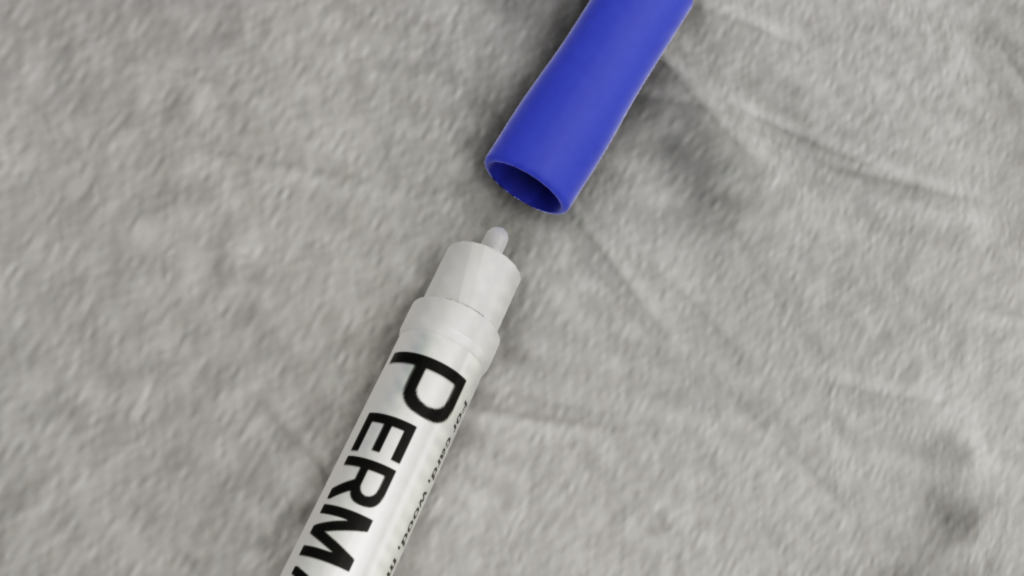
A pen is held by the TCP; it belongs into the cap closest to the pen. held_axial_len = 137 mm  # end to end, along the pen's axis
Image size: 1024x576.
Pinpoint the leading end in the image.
x=501, y=229

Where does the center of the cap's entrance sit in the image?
x=524, y=187

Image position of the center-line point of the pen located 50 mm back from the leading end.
x=374, y=497

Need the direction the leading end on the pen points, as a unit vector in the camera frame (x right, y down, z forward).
[0.36, -0.80, 0.48]

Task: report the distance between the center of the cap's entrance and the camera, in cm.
19.9 cm

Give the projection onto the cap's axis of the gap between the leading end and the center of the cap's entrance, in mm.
9.2 mm

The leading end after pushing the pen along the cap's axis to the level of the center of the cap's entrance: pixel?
x=529, y=184

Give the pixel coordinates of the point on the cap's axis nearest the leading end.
x=496, y=231

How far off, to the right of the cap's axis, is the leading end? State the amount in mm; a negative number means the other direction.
0.4

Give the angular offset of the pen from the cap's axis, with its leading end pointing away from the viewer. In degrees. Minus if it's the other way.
15

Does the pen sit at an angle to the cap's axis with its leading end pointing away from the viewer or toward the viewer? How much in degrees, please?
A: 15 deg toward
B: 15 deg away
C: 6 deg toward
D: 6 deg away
B

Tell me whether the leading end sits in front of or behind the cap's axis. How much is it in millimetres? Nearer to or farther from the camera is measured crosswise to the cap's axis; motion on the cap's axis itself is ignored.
In front, 2.8 mm
